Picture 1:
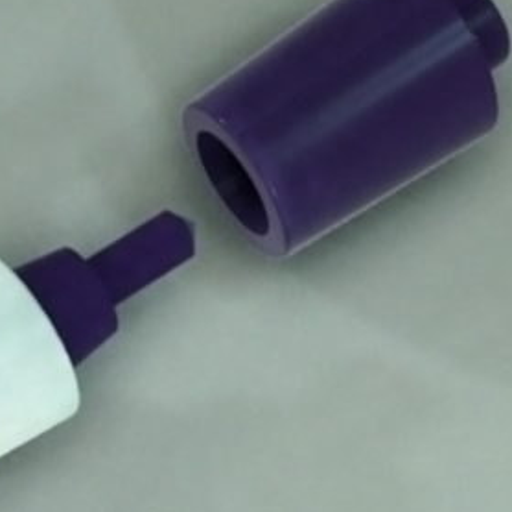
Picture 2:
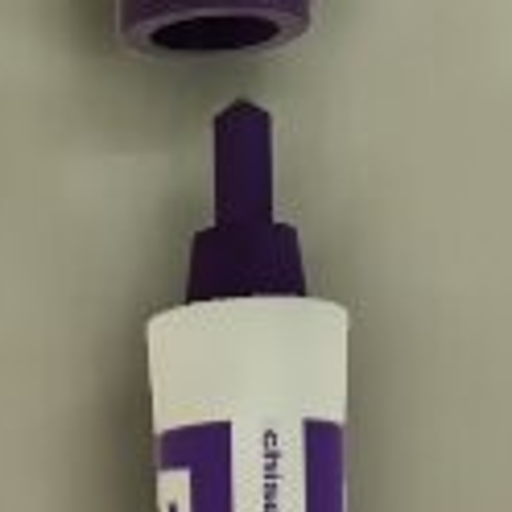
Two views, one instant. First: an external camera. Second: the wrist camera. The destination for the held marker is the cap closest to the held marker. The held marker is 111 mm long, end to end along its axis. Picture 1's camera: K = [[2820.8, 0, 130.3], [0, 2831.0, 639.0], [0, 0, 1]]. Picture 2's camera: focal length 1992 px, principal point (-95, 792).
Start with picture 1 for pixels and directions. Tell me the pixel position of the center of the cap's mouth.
(232, 183)

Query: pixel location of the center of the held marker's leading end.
(195, 222)

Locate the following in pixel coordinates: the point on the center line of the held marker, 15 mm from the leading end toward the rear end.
(61, 307)

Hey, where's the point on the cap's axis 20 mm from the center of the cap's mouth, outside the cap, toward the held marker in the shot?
(55, 301)

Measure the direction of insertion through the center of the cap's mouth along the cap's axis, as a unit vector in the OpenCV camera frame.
[0.81, -0.56, 0.18]

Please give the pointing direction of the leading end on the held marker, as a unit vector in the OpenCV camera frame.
[0.80, -0.54, 0.25]

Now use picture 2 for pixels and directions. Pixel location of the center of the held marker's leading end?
(241, 95)

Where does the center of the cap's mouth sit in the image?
(214, 33)

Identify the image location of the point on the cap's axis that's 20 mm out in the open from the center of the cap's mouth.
(215, 268)

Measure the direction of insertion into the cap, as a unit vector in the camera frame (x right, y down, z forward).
[-0.02, -1.00, -0.10]

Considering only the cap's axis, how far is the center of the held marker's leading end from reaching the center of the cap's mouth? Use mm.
5.7 mm

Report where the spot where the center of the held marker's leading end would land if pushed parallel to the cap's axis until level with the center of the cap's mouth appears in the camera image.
(240, 27)

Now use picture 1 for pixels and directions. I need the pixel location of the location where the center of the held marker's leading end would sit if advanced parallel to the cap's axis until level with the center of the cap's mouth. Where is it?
(246, 189)

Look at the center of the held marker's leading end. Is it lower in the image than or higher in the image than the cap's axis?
lower

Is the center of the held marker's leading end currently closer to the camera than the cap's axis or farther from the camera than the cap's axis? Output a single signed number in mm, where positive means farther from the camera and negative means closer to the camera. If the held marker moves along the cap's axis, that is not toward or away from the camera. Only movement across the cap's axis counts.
-2.5

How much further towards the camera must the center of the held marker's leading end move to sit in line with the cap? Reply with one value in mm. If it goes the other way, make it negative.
-2.5

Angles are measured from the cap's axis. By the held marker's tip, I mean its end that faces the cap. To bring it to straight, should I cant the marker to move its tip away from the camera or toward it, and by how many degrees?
Tip toward the camera, 4°

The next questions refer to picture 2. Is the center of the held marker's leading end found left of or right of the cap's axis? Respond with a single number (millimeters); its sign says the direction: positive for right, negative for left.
2.3
